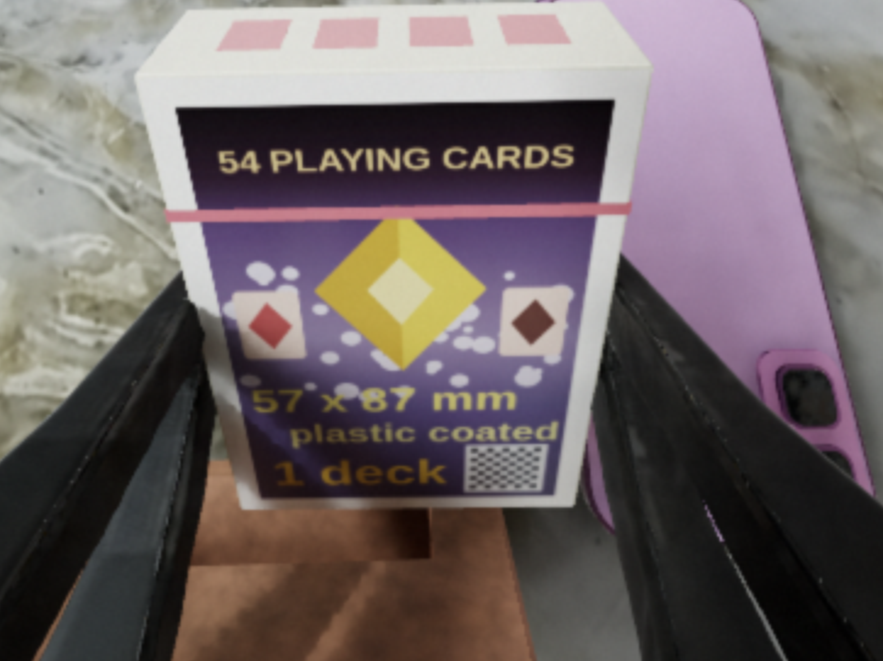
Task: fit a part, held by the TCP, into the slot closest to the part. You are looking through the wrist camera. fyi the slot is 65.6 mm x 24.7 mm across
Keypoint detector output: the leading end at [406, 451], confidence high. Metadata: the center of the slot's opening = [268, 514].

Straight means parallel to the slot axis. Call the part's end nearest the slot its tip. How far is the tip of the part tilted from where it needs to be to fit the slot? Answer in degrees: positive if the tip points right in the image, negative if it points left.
+3°

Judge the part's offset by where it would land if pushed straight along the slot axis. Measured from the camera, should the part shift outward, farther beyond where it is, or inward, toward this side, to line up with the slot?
Outward

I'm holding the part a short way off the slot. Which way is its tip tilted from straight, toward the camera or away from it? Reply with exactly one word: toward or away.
away

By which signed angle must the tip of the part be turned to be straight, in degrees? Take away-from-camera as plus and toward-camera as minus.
-30°

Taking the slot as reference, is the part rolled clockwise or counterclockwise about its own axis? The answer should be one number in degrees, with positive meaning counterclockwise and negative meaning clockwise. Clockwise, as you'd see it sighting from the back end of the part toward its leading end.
-1

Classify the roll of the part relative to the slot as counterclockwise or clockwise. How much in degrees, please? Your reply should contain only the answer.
Clockwise, 1°
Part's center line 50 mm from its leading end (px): [400, 262]
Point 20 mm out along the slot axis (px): [267, 410]
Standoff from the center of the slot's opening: 15 mm
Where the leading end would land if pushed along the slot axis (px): [409, 532]
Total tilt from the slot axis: 31°
